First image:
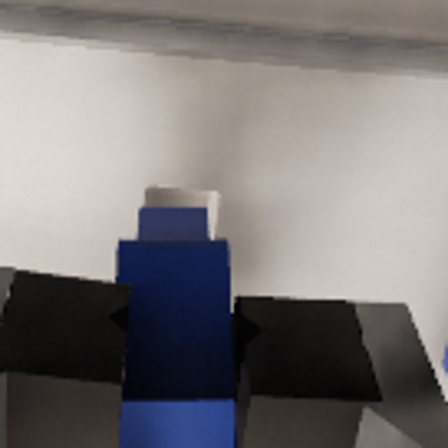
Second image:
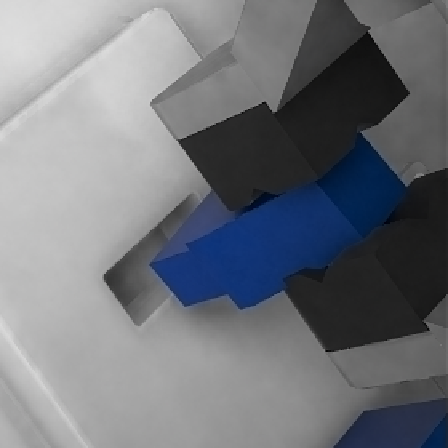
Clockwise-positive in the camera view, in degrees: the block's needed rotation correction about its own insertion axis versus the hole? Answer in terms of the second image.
5°
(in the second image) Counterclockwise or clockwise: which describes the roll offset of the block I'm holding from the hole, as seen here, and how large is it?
Counterclockwise, 5°.
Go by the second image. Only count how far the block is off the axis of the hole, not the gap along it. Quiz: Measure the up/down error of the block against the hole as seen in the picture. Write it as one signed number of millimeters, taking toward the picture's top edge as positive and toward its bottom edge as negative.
+0.7 mm
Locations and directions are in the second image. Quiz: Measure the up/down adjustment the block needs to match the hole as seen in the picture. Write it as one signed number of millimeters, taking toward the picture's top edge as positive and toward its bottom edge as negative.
-0.7 mm
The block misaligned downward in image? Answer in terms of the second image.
No
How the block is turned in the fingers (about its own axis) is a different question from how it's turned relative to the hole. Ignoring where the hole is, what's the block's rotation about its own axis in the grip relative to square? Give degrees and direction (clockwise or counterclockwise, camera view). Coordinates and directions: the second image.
6° counterclockwise
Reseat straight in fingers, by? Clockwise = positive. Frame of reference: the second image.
+6°
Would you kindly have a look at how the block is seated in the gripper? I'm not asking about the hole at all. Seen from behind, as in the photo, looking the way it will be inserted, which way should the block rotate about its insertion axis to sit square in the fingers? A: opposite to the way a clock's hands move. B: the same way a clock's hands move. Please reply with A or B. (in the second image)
B
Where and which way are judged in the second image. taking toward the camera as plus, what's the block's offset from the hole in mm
-1.4 mm
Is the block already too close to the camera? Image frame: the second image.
No
